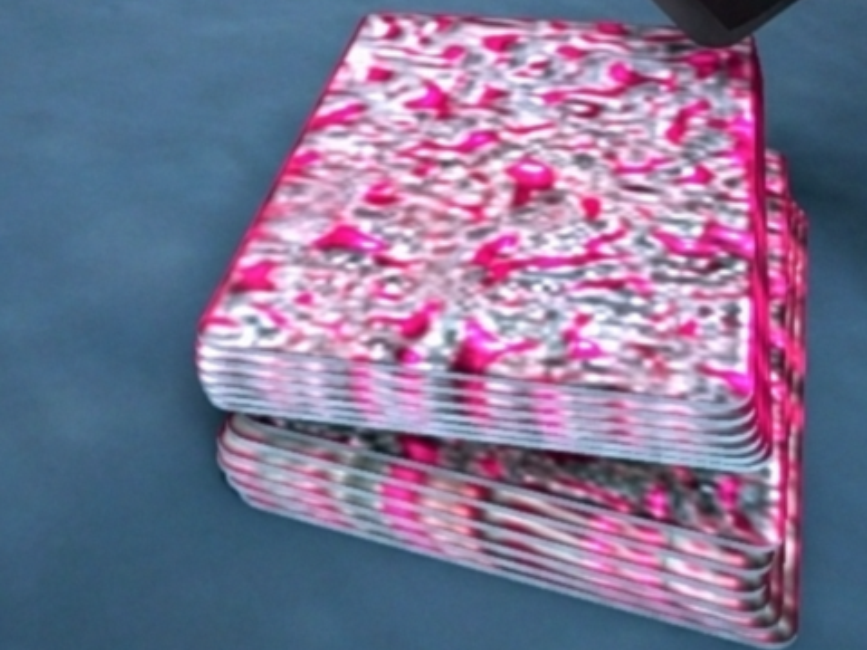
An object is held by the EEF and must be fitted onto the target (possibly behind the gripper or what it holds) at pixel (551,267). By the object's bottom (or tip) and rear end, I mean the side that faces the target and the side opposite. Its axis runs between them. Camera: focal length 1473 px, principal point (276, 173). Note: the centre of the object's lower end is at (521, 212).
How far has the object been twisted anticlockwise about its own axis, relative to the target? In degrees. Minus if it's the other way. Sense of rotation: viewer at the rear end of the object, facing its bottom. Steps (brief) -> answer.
Across its bottom, its midline runs from (295, 194) to (766, 232)
Matched to the target, that would run from (298, 189) to (766, 238)
So it's rolled about 2° anticlockwise
Final answer: 2

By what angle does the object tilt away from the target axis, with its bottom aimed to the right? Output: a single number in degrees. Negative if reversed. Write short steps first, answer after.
Bottom at (521, 212)
10 mm back along its center line: (522, 144)
If it were straight, that would be at (533, 144)
The difference has a component of 10.5 px to the left
At about 8.23 px/mm, that's 10.5 / 8.23 = 1.3 mm
Its rear end leans asin(1.3 / 10) = 7° that way, so its bottom points to the right
Final answer: 7

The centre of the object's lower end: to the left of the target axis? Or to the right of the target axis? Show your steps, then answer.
Bottom at (521, 212), target at (551, 267)
Gap along the axis ≈ 7.5 mm
Pushed straight on, it lands at (512, 261)
Its miss has a component of 38.6 px to the left
Scale that way ≈ 7.88 px/mm
Offset = 38.6 / 7.88 = 4.9 mm
Final answer: left

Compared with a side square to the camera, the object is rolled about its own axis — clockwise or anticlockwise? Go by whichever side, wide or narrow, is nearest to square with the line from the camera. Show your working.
Across its bottom, its midline runs from (295, 194) to (766, 232)
Square to the camera, that would run from (290, 207) to (764, 218)
So it's rolled about 6° clockwise
Final answer: clockwise

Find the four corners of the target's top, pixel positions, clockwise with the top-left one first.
(405, 76), (793, 151), (785, 575), (215, 428)

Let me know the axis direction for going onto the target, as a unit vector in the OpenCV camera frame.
[-0.06, 0.86, 0.51]

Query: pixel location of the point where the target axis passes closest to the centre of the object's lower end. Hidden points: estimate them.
(560, 218)

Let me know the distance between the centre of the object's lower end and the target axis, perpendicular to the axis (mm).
4.9 mm

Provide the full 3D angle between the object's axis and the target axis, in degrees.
7 degrees
